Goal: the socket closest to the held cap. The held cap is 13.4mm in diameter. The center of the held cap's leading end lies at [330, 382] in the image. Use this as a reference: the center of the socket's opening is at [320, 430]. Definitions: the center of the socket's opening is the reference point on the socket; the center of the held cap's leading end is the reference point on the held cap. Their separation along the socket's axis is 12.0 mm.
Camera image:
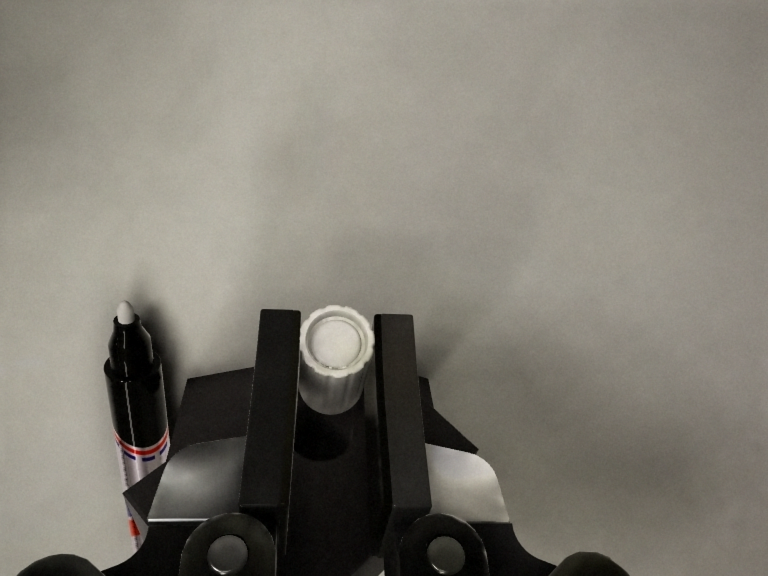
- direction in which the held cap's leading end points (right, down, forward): [-0.11, 0.39, 0.91]
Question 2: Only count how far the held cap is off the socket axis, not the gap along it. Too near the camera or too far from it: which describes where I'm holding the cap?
Too far from it.
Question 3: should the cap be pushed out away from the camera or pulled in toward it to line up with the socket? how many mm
pulled in toward the camera, 5 mm
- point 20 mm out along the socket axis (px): [325, 381]
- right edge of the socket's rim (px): [352, 433]
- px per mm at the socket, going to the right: 4.7
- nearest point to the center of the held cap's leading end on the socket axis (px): [323, 402]
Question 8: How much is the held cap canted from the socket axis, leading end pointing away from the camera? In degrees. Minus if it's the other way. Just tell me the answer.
16
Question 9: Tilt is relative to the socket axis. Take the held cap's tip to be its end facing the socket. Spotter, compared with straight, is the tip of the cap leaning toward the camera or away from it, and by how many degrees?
Away from the camera, 16°
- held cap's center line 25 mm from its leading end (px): [336, 344]
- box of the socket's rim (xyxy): [287, 401, 353, 461]
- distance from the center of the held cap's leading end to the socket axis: 5 mm
